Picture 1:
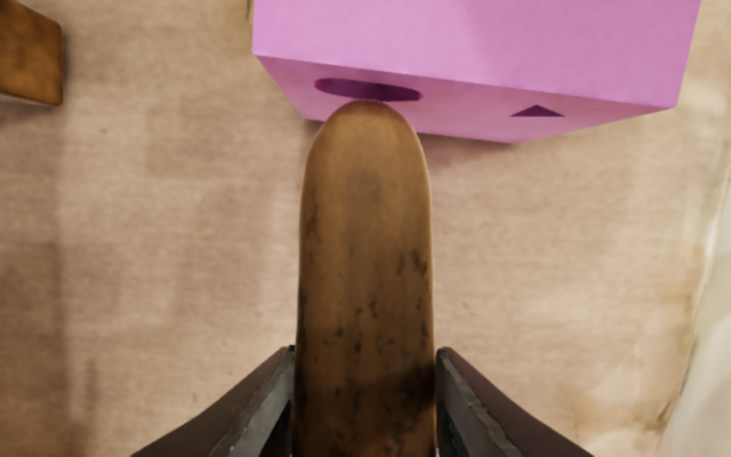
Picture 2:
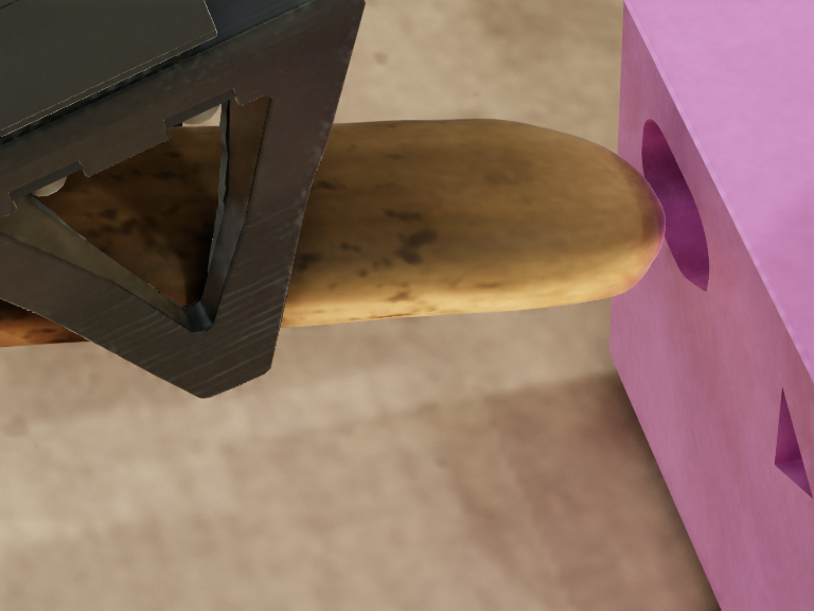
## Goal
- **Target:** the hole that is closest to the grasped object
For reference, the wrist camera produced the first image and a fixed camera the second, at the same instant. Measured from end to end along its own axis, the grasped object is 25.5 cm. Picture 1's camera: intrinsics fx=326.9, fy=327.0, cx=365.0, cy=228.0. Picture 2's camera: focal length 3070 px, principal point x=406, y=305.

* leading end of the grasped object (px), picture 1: x=367, y=102
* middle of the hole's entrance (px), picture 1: x=368, y=91
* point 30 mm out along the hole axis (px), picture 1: x=357, y=191
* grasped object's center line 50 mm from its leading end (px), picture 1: x=365, y=269
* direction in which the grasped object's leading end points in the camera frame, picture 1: [0.01, -0.99, 0.12]
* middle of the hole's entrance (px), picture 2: x=674, y=209
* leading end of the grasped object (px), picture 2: x=656, y=213
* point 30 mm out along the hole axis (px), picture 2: x=489, y=246
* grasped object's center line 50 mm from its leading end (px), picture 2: x=361, y=230
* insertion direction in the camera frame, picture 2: [0.97, -0.19, 0.17]
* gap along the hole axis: 3.0 mm
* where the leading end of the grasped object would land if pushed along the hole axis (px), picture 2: x=674, y=209
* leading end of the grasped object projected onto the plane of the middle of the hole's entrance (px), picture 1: x=368, y=91
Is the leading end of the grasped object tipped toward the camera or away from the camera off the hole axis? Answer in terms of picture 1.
away
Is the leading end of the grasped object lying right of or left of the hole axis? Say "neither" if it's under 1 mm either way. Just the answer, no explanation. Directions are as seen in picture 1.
neither
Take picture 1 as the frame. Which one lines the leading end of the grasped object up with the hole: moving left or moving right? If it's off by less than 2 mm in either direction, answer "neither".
neither
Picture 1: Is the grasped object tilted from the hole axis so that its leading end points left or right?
left
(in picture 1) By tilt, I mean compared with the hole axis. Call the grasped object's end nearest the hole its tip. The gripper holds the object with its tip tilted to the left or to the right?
The tip is tilted to the left.
